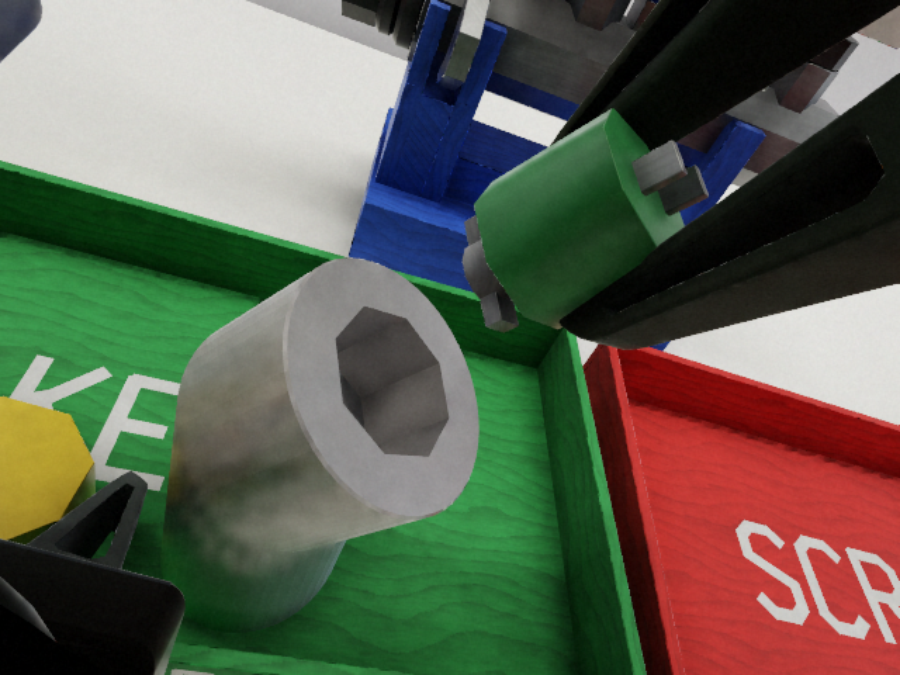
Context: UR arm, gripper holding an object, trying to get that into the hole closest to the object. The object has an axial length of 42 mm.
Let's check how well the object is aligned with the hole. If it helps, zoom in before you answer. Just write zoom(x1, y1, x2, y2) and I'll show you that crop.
zoom(210, 80, 760, 630)
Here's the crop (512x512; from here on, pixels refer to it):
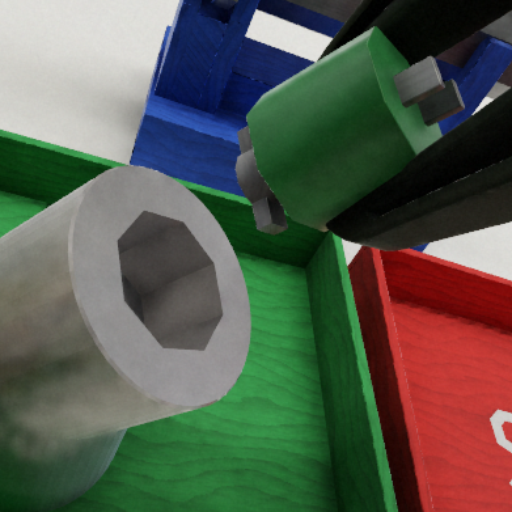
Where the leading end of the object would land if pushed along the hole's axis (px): (177,222)
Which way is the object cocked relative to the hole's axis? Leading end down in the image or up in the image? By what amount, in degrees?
0.2° down
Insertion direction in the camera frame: [-0.76, 0.35, 0.54]
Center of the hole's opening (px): (173,280)
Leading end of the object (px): (254,183)
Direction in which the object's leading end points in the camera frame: [-0.76, 0.35, 0.55]
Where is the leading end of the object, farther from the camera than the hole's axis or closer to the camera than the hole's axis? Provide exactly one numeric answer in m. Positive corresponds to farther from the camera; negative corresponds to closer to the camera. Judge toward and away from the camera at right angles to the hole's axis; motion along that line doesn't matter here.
0.0104
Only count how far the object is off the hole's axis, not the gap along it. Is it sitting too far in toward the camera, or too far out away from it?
Too far out away from it
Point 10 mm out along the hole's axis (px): (208,264)
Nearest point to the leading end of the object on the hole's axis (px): (255,243)
